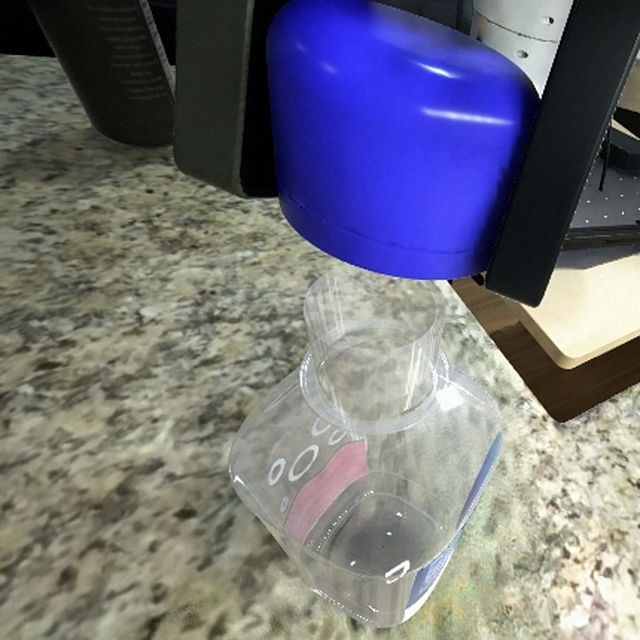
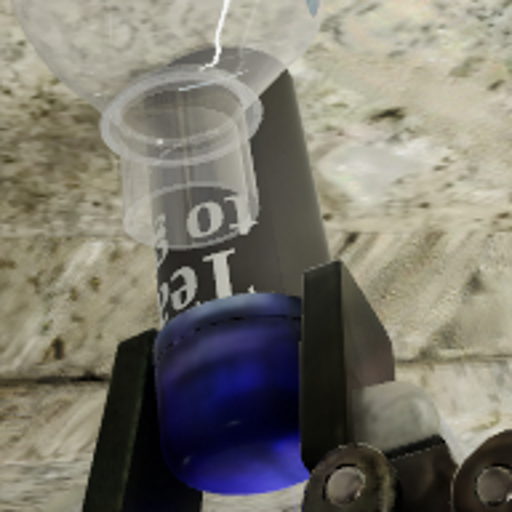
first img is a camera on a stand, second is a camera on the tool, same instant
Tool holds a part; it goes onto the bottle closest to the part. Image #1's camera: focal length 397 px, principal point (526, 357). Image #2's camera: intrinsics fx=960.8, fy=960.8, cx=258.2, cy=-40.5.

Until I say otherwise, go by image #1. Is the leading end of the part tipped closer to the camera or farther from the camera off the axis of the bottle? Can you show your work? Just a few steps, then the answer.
If it were straight, the part would be seen about 57° from end-on
It's seen about 62° from end-on
Its back end leans 62 - 57 = 5° farther from the camera, so its leading end points closer to the camera
=> Closer

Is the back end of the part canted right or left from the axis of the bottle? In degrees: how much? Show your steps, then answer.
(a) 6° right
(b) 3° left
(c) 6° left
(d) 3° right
Leading end at (406, 213)
20 mm back along its center line: (424, 43)
If it were straight, that would be at (414, 44)
The difference has a component of 11.2 px right
At about 10.11 px/mm, that's 11.2 / 10.11 = 1.1 mm
Its back end leans asin(1.1 / 20) = 3° that way, so its leading end points left
=> d

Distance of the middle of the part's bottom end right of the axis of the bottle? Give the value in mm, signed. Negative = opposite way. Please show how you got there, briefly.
Leading end at (406, 213), bottle at (378, 305)
Gap along the axis ≈ 23.7 mm
Pushed straight on, it lands at (400, 325)
Its miss has a component of 22.4 px right
Scale that way ≈ 5.64 px/mm
Offset = 22.4 / 5.64 = 4.0 mm
=> +4.0

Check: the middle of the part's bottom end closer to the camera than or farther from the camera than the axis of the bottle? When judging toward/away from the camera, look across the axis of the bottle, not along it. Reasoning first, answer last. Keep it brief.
Image #1: leading end at (406, 213), bottle at (378, 305)
Image #2: leading end at (244, 339), bottle at (192, 217)
Let g be the gap along the axis, d the offset away from image #1's camera, and s the offset to the right in image #1
s ≈ 4.0 mm
In image #1 it looks 13.0 mm out along the axis: 0.7 g + 0.71 d - 0.02 s = 13.0
In image #2 it looks 21.0 mm out along the axis: 0.88 g - 0.31 d - 0.36 s = 21.0
Solving: g = 23.7 mm, d = -5.0 mm
=> Closer
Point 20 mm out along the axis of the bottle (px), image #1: (377, 212)
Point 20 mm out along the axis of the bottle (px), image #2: (204, 323)
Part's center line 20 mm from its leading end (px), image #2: (258, 463)
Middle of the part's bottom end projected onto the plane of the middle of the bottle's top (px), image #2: (226, 213)
